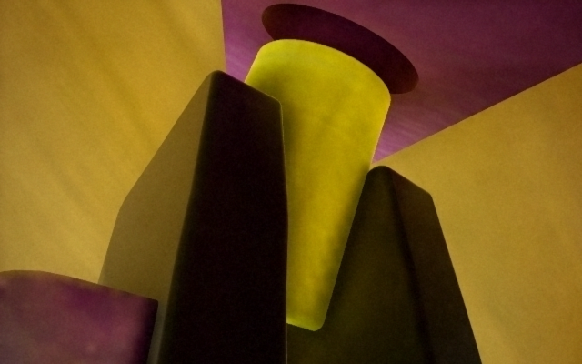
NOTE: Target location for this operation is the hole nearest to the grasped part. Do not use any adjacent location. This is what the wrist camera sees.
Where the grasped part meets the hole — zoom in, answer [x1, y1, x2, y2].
[200, 0, 510, 310]
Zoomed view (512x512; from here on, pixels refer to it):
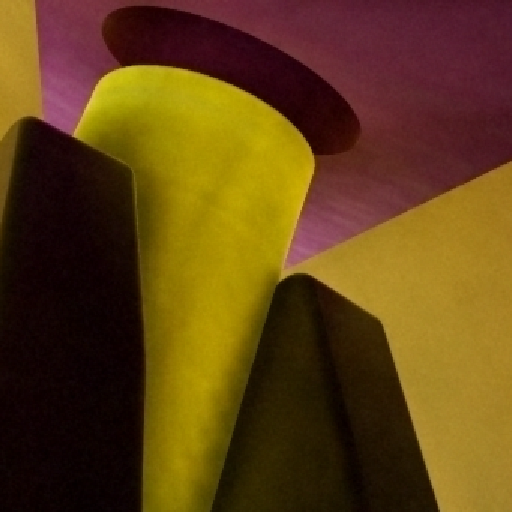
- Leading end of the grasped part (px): (203, 133)
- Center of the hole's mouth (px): (228, 87)
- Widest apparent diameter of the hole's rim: 283 px
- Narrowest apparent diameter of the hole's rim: 99 px
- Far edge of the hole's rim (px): (210, 125)
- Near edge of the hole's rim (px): (252, 35)
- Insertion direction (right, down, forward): [0.41, -0.90, 0.11]
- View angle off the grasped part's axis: 64°
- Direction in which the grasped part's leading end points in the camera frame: [0.35, -0.90, 0.26]
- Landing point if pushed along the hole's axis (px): (224, 86)
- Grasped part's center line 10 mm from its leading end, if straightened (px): (142, 264)
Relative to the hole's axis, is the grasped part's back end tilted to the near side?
Yes
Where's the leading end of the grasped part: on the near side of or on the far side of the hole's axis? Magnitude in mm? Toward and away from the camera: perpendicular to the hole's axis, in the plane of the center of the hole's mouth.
Far side, 0.2 mm
